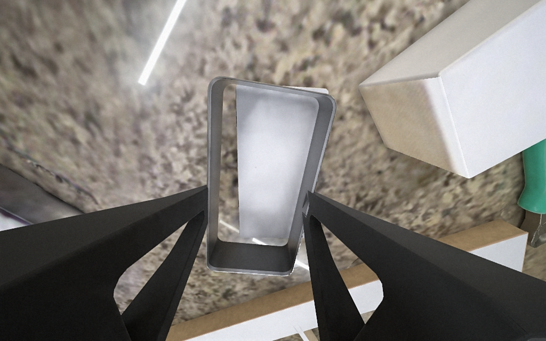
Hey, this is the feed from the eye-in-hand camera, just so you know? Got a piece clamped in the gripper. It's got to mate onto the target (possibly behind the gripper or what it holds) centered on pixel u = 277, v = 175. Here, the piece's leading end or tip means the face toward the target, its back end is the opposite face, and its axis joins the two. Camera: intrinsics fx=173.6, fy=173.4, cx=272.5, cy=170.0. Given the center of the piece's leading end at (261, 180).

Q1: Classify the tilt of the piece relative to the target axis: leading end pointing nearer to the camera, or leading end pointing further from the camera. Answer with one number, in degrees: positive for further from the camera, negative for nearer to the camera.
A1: 0.0
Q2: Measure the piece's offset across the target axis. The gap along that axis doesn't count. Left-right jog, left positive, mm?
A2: -10 mm
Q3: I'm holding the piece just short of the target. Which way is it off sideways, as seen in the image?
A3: Left.
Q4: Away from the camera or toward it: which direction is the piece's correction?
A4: Toward the camera.
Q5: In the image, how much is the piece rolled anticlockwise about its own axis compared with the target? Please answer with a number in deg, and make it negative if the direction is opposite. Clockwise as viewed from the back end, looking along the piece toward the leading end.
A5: -5.3
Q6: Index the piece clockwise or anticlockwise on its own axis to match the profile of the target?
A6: Anticlockwise
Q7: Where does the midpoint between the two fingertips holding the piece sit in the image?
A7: (259, 197)
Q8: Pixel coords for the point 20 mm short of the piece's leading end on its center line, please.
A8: (260, 196)
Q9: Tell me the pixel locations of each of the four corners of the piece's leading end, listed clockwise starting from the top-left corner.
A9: (222, 80), (322, 96), (287, 247), (216, 241)
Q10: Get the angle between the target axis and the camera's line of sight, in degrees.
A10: 23.7°
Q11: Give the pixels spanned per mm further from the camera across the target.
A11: 1.5
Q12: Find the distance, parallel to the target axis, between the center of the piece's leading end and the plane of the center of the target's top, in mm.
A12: 3 mm
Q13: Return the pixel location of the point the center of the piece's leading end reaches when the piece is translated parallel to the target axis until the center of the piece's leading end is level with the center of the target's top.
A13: (261, 178)
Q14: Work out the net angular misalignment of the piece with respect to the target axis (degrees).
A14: 0.2°
